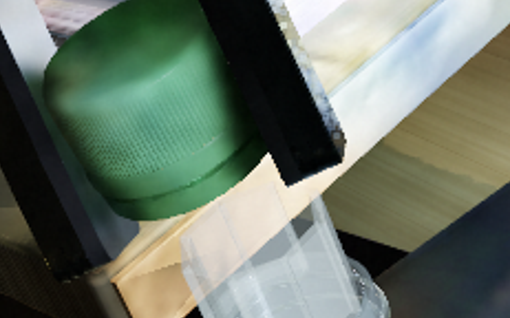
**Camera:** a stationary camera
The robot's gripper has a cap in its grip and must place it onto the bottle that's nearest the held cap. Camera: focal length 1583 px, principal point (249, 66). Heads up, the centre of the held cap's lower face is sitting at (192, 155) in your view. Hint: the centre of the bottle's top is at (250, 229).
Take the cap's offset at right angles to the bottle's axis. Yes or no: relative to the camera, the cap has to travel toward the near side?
Yes
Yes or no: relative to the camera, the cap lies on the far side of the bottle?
Yes
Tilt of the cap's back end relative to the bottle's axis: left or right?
Left
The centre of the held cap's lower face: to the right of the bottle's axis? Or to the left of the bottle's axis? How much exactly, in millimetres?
3.0 mm left
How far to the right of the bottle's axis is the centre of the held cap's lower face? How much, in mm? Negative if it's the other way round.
-3.0
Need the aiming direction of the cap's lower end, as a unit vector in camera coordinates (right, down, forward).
[0.43, 0.77, 0.47]
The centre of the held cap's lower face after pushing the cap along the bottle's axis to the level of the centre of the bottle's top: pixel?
(220, 217)
